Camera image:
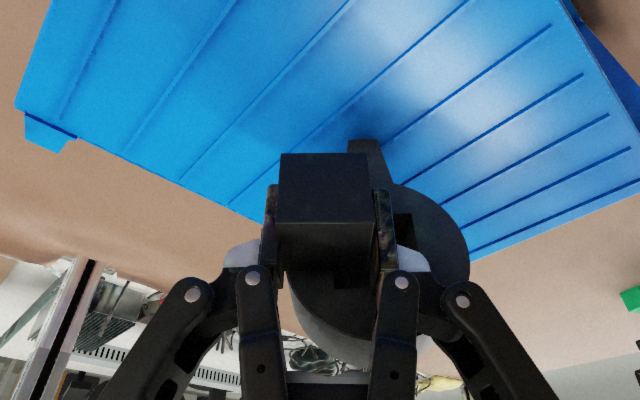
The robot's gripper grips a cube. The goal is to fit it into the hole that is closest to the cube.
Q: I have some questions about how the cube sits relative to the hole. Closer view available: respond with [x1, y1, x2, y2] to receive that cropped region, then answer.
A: [130, 60, 460, 390]
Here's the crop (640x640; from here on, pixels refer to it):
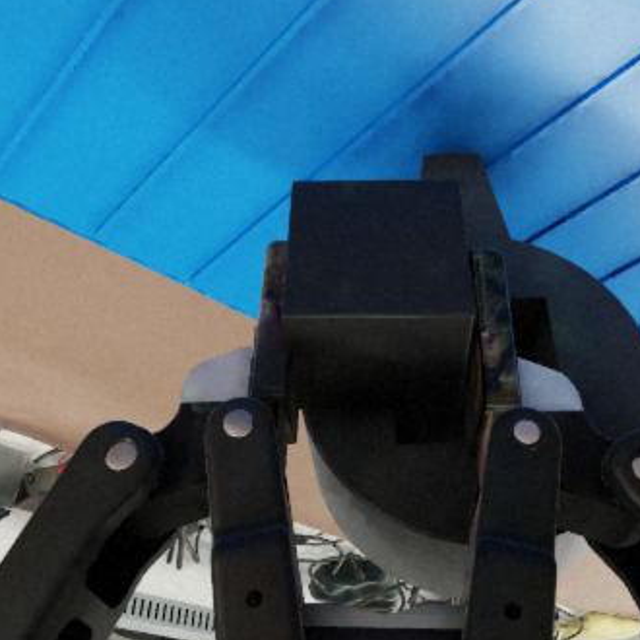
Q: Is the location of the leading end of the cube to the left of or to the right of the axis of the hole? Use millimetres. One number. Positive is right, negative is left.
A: -23
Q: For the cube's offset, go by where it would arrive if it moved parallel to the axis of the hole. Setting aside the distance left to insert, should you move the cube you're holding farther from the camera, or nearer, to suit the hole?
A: Nearer
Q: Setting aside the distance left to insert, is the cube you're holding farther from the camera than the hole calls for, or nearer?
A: Farther
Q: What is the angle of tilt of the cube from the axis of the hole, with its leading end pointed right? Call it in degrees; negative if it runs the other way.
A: -2
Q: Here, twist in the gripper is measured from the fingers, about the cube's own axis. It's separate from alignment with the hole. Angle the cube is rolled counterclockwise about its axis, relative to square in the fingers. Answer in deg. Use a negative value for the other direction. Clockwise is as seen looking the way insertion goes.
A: +1
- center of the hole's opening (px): (475, 365)
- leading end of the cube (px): (377, 342)
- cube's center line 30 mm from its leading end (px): (376, 259)
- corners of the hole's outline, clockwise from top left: (390, 301), (545, 297), (573, 439), (395, 444)
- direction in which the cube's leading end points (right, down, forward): [0.01, 0.63, 0.78]
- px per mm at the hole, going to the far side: 3.8
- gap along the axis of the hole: 2 mm
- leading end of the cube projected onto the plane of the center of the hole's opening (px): (377, 346)
